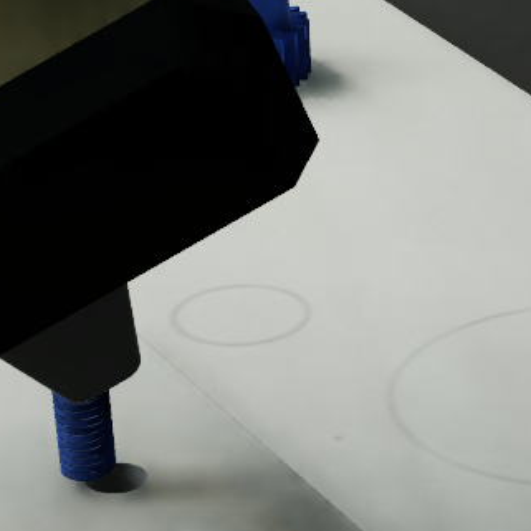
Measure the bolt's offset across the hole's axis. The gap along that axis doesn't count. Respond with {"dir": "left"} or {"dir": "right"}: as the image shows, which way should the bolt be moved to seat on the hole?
{"dir": "right"}
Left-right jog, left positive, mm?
-3.9 mm
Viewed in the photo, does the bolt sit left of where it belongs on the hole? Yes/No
Yes
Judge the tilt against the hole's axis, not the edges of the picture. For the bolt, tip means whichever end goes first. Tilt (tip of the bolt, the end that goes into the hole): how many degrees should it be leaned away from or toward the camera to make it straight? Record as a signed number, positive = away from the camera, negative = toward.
-6°
